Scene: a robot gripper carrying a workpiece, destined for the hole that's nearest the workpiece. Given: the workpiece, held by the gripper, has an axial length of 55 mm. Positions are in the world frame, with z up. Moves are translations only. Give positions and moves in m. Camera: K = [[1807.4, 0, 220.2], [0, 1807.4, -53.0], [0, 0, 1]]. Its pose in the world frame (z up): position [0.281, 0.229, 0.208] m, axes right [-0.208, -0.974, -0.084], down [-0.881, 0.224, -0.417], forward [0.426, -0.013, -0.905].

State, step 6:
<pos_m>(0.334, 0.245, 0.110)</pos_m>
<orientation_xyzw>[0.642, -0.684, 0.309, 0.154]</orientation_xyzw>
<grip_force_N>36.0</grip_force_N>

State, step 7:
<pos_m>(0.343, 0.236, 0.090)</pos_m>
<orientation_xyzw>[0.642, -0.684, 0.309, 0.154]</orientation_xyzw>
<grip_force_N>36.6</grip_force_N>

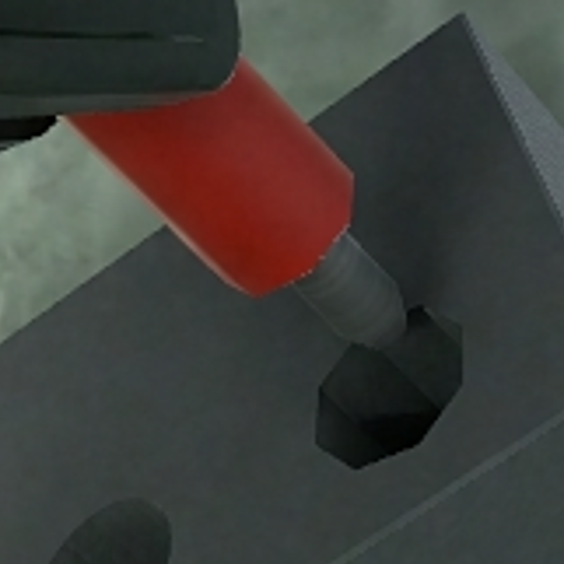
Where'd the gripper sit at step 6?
(0.334, 0.245, 0.110)
